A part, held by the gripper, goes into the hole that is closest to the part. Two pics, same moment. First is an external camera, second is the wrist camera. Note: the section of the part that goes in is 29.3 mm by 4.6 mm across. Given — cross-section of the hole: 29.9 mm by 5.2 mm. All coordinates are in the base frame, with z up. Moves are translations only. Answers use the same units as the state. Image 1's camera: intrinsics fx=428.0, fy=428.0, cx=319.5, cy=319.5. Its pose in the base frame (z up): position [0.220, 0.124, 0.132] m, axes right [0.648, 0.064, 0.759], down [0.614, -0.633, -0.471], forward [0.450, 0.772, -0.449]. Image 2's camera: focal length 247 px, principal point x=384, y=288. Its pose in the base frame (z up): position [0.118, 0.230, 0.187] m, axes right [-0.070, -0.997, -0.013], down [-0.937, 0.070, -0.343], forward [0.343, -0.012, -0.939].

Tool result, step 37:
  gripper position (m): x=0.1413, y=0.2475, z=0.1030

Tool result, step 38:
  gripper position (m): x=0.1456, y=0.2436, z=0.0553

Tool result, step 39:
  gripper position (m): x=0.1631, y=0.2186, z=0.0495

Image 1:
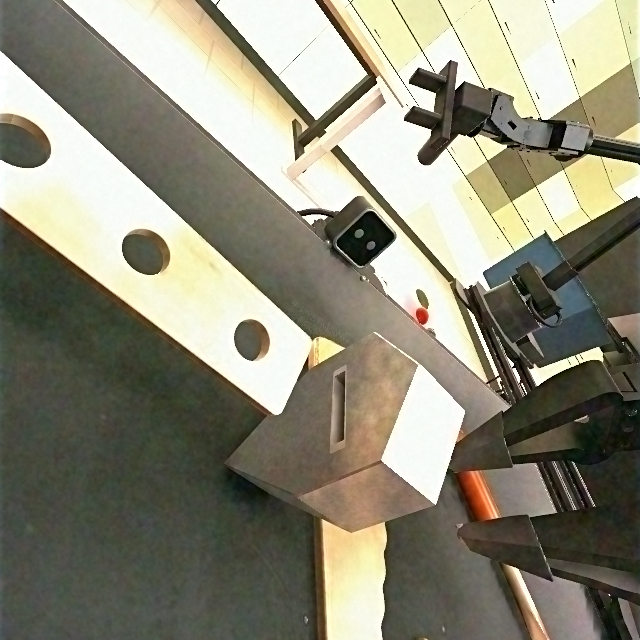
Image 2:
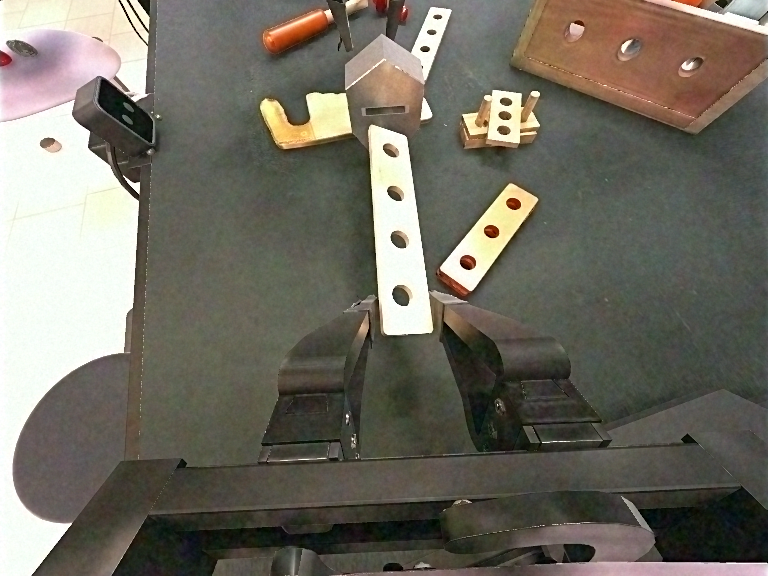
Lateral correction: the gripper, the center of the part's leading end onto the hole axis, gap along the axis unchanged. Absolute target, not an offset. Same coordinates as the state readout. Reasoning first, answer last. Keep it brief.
Now at x=0.1631, y=0.2186, z=0.0495
Move by x=0.0000, y=0.0004, z=0.0031
x: 0.1631 + 0.0000 = 0.1631
y: 0.2186 + 0.0004 = 0.2190
z: 0.0495 + 0.0031 = 0.0526
So: x=0.1631, y=0.2190, z=0.0526
